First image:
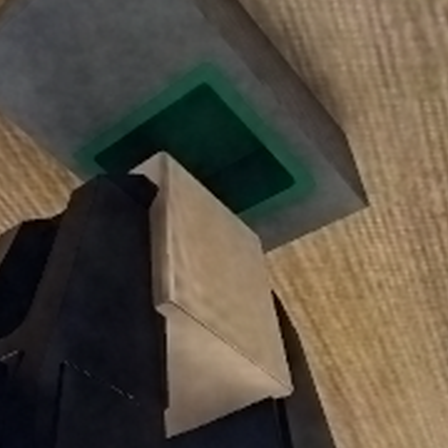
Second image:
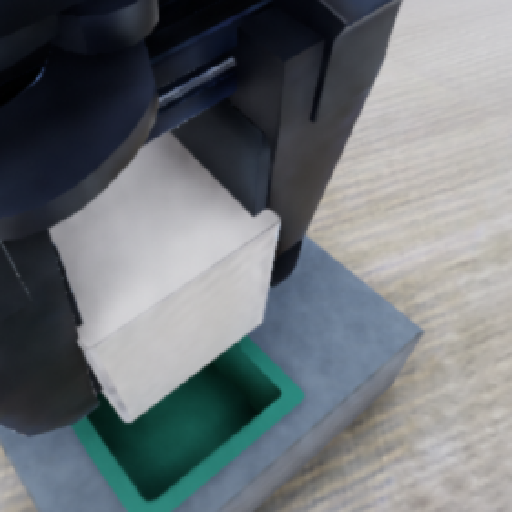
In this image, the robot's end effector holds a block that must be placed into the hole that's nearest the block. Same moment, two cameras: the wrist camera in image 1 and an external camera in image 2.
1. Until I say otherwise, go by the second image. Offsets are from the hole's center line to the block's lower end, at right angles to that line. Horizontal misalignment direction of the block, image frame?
left

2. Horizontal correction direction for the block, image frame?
right

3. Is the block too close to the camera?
No.

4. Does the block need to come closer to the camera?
Yes.

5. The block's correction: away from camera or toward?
Toward the camera.

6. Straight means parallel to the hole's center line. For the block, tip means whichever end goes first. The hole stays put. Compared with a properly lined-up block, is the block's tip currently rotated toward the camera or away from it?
The tip is rotated 4.9° away from the camera.

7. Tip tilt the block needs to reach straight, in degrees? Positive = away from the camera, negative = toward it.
-4.9°
